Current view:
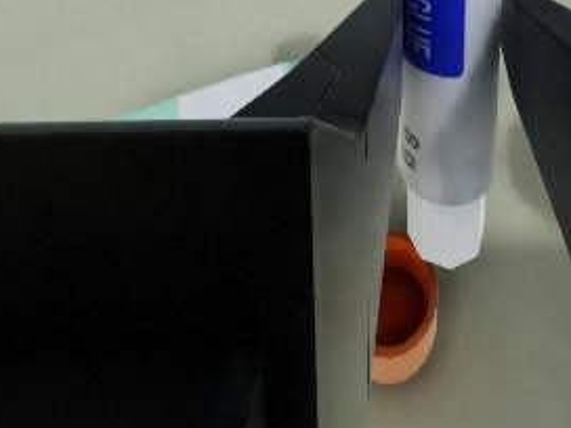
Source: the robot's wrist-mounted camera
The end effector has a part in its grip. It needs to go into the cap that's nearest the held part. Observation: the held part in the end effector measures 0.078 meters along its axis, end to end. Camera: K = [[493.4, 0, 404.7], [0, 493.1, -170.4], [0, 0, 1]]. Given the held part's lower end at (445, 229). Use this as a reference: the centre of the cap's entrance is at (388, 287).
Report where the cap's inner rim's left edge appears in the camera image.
(346, 286)

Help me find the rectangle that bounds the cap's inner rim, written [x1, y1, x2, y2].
[346, 236, 430, 347]

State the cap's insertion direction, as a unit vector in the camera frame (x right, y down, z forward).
[0.01, 0.86, 0.51]

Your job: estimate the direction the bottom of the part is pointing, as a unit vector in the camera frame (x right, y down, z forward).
[-0.01, 0.99, 0.16]

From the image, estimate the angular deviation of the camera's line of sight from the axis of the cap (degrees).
16.6

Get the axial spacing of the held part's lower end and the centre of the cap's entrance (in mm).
7.9

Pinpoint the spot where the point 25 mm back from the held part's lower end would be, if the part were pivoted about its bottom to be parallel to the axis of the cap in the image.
(449, 172)

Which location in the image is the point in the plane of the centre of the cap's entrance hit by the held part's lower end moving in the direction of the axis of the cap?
(444, 245)

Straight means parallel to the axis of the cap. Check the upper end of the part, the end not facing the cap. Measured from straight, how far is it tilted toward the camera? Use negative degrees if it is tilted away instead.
-21.6°

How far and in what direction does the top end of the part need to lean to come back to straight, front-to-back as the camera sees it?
21.6° toward the camera

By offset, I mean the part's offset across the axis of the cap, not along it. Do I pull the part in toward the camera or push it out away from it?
Pull it in toward the camera, 7.8 mm.

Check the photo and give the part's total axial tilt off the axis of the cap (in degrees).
21.6
